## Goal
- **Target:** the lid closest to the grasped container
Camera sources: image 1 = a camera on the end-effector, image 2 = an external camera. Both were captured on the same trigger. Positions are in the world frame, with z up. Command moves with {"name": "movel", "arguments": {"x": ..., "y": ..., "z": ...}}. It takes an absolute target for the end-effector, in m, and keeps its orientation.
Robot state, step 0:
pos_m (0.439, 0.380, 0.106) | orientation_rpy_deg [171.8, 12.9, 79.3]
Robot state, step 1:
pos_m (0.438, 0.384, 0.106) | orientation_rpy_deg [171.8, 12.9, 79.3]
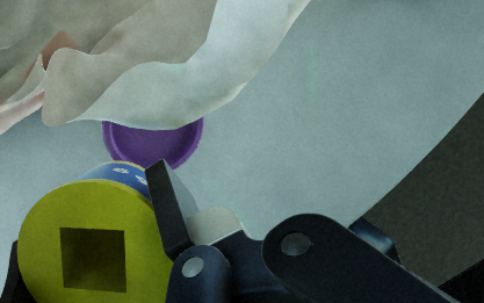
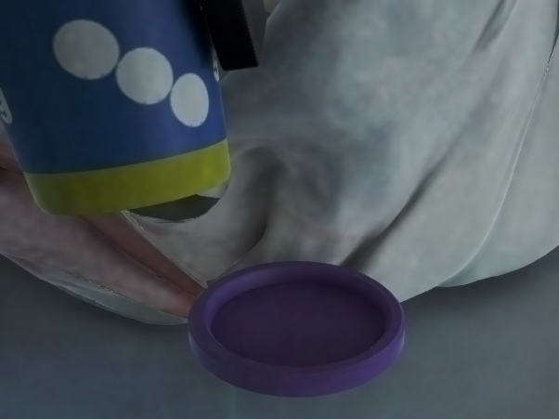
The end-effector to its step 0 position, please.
{"name": "movel", "arguments": {"x": 0.439, "y": 0.380, "z": 0.106}}
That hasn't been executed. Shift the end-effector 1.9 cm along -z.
{"name": "movel", "arguments": {"x": 0.438, "y": 0.384, "z": 0.087}}
